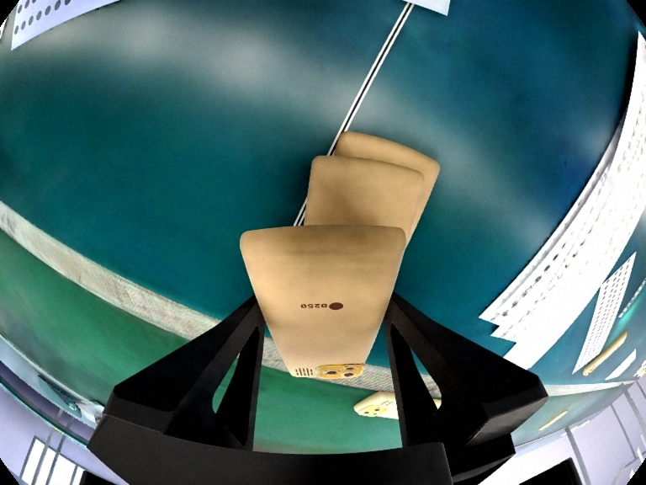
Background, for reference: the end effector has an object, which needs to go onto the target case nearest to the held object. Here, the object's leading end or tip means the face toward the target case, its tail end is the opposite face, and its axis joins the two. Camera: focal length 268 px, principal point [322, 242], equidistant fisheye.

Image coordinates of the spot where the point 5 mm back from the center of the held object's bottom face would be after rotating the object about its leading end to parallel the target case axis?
[324, 334]
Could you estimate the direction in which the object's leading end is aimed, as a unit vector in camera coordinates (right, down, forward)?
[-0.02, -0.71, 0.70]
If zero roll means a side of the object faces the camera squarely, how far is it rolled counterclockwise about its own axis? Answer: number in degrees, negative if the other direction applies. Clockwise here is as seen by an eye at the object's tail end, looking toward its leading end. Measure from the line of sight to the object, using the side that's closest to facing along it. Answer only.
-0.3
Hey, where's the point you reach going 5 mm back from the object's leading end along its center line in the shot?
[324, 335]
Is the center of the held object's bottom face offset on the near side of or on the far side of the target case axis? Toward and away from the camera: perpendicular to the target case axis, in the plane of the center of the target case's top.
Far side
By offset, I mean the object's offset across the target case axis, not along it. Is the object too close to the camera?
No.
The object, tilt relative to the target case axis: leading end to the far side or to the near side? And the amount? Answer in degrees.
13.9 degrees to the near side
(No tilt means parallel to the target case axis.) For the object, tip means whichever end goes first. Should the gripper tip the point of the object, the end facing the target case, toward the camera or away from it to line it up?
Away from it
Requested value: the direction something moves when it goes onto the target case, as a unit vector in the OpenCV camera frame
[-0.02, -0.52, 0.85]
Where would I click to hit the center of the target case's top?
[348, 287]
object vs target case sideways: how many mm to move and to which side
14 mm, right
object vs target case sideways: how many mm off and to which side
14 mm, left
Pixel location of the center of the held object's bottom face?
[324, 327]
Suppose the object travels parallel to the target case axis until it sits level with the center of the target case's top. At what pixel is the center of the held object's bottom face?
[323, 298]
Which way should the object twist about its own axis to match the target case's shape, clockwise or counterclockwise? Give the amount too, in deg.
7.7 degrees clockwise
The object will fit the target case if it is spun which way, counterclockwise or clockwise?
clockwise
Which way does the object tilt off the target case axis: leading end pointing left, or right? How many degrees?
0.9 degrees right
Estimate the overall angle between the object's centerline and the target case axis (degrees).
13.9
